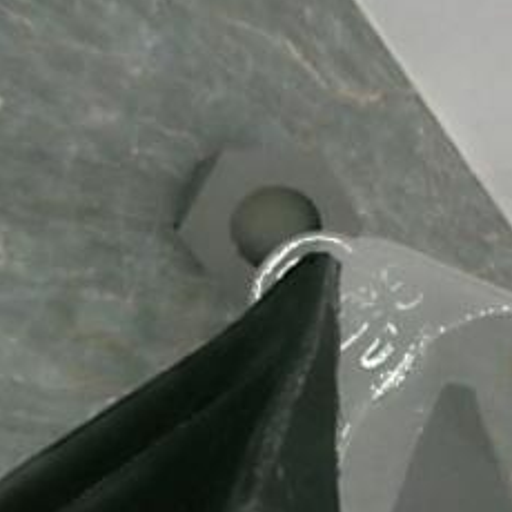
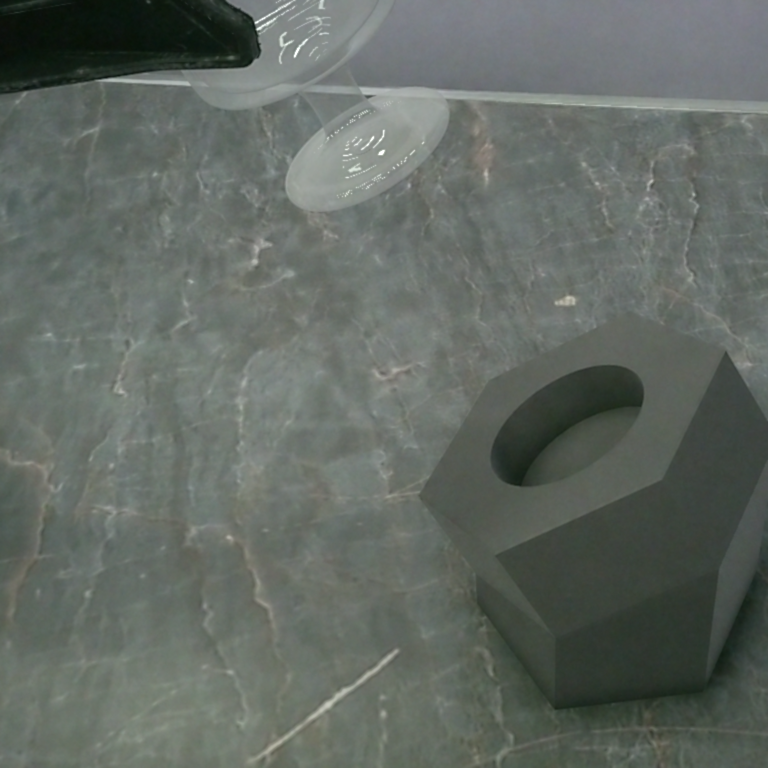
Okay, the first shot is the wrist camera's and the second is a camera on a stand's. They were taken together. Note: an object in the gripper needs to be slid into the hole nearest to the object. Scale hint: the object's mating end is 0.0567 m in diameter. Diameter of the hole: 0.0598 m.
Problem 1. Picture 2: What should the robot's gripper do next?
Tilt the object's back end 2° left and 6° away from the camera, pivoting on its leading end. Move the object 3.9 mm right and 5.1 mm away from the camera. Then push it straight in.
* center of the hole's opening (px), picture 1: (277, 229)
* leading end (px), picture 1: (318, 294)
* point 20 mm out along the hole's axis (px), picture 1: (281, 235)
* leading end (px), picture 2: (370, 154)
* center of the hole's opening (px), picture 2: (565, 424)
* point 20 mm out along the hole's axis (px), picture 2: (537, 382)
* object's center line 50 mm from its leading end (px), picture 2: (288, 20)
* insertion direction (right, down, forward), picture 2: [0.53, 0.72, 0.45]
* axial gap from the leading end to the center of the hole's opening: 123.0 mm
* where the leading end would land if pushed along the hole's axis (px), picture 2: (560, 436)
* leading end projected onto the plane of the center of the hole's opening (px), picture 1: (284, 236)
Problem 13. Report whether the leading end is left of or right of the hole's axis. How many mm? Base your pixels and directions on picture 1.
right, 3.7 mm
